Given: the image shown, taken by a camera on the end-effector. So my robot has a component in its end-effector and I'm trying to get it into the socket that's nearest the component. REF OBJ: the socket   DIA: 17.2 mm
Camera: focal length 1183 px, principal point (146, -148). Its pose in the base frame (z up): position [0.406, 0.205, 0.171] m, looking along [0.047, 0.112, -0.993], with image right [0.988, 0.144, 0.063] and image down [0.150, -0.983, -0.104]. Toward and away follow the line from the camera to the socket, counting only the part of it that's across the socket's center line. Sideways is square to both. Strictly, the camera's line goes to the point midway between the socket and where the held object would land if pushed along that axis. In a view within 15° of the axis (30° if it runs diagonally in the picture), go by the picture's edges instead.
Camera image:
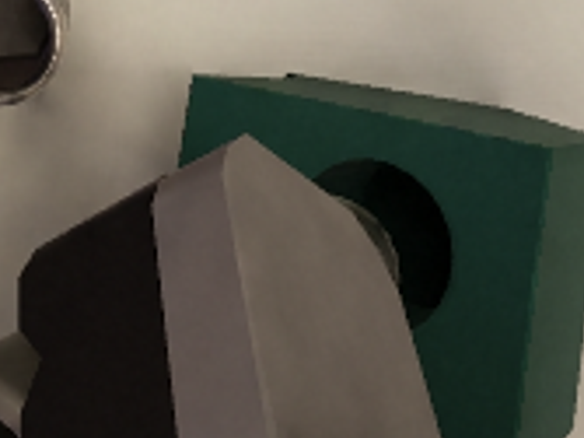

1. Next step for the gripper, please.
Tilt the component's tail end 5° up in the image, pivoting on its leading end. Shift the component 4 mm towards the camera. Then guide it straight in.
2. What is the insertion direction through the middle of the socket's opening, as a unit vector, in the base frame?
[0.55, -0.01, -0.83]
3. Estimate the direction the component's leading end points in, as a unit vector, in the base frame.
[0.50, 0.06, -0.87]
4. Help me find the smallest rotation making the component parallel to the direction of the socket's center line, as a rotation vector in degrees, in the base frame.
[-3, -4, -2]
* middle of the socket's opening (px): (367, 247)
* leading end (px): (331, 267)
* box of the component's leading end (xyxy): [263, 192, 402, 344]
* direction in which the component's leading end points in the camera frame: [0.44, 0.11, 0.89]
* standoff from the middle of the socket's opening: 1 mm
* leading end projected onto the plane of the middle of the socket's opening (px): (334, 266)
